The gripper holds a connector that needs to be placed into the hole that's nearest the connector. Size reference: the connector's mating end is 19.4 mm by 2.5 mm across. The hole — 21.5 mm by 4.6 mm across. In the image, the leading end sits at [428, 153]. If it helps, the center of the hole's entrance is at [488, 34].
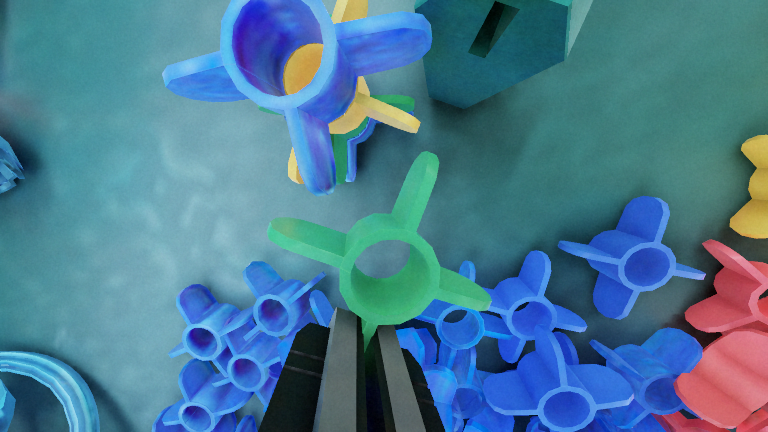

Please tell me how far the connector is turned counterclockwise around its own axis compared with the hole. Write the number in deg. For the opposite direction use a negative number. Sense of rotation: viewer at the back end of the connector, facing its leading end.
-11

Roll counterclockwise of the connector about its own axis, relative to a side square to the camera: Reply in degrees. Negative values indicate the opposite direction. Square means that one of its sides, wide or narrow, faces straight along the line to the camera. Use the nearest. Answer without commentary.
-14

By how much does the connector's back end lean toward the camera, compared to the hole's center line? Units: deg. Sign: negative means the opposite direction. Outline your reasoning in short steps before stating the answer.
If it were straight, the connector would be seen about 86° from end-on
It's seen about 81° from end-on
Its back end leans 86 - 81 = 5° toward the camera, so its leading end points away from the camera
So: +5

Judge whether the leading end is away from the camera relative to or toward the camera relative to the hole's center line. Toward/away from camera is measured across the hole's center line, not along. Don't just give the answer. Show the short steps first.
Leading end at [428, 153], hole at [488, 34]
Gap along the axis ≈ 27.9 mm
Pushed straight in, it lands at [476, 25]
Its miss has a component of 5.9 px toward the camera
Scale that way ≈ 2.68 px/mm
Offset = 5.9 / 2.68 = 2.2 mm
So: Toward
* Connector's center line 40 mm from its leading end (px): [368, 304]
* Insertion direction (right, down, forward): [0.33, -0.92, -0.21]
